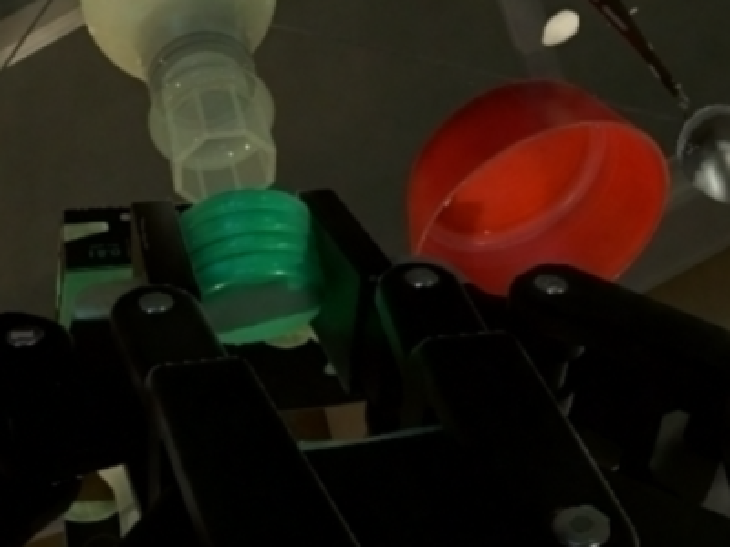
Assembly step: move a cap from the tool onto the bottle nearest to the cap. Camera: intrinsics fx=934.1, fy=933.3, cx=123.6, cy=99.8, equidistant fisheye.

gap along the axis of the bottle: 12.6 mm
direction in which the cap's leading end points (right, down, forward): [-0.08, -0.77, 0.64]

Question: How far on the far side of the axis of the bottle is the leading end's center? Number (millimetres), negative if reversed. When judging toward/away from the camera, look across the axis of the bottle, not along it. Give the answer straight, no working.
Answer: 2.5

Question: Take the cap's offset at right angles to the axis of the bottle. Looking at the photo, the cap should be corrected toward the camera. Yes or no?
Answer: Yes

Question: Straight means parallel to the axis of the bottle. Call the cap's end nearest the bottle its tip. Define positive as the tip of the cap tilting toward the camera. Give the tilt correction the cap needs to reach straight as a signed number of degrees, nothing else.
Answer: -14

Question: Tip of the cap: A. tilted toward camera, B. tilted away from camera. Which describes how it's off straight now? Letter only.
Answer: A
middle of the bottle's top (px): [225, 171]
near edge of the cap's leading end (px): [229, 188]
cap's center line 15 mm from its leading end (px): [252, 301]
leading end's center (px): [239, 226]
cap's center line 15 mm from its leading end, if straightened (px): [254, 288]
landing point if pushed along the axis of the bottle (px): [228, 180]

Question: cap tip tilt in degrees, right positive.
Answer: 3
